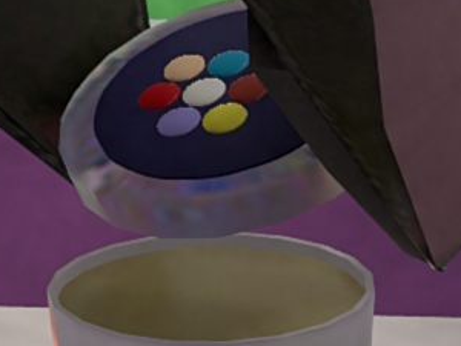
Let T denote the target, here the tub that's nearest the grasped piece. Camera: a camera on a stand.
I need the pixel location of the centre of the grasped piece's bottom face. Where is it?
(236,119)
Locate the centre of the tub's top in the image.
(209,281)
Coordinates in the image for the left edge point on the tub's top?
(105,283)
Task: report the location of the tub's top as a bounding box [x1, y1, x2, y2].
[105, 248, 315, 319]
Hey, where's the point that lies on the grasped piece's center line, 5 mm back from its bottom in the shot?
(226,90)
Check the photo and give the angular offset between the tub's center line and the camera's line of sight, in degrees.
70
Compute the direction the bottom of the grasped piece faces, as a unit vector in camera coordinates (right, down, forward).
[0.32, 0.75, 0.57]
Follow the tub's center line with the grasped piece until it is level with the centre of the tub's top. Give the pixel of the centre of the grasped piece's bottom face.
(238,262)
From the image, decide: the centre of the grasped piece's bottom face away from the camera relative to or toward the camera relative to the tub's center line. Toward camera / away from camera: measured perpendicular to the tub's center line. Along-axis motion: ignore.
away
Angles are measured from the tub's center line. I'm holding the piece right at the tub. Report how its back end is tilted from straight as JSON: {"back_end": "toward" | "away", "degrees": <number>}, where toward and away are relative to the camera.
{"back_end": "toward", "degrees": 23}
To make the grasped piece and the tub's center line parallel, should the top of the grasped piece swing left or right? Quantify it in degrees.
14° right
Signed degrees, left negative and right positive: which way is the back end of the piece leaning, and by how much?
-14°
